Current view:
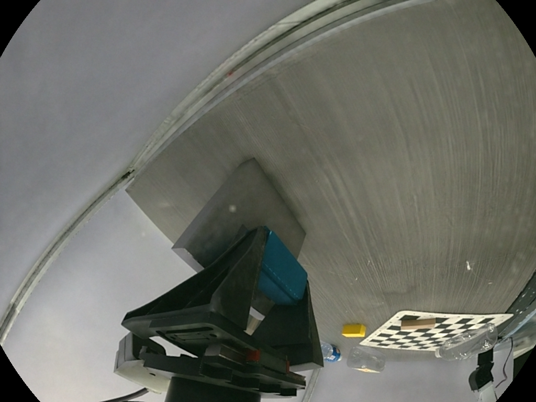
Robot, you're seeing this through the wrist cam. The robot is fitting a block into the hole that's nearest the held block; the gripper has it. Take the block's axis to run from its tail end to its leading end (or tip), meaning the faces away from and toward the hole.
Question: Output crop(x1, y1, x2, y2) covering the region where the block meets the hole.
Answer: crop(140, 180, 300, 340)
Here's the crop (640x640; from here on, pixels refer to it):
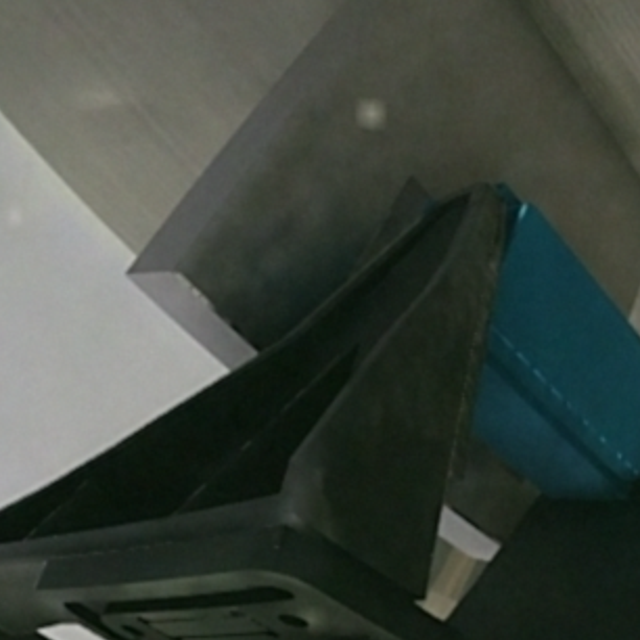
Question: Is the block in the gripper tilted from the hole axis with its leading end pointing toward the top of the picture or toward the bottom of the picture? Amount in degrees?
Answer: Down, 5°
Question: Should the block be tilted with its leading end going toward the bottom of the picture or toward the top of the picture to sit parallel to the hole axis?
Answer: Up
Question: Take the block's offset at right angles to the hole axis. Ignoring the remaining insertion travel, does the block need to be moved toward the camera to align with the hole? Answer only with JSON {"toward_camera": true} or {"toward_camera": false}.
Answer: {"toward_camera": false}
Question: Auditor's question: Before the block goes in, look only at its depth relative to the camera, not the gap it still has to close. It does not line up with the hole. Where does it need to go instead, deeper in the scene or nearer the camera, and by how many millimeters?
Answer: Deeper in the scene, 3.3 mm
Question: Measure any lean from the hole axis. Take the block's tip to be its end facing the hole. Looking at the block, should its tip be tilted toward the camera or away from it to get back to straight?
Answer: away
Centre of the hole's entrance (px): [468, 340]
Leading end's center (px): [493, 362]
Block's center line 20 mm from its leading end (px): [575, 353]
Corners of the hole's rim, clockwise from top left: [411, 173], [574, 359], [522, 485], [327, 309]
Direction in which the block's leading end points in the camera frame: [-0.78, 0.28, 0.56]
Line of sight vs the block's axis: 51°
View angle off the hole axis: 47°
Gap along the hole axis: 9.9 mm
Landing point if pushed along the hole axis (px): [458, 361]
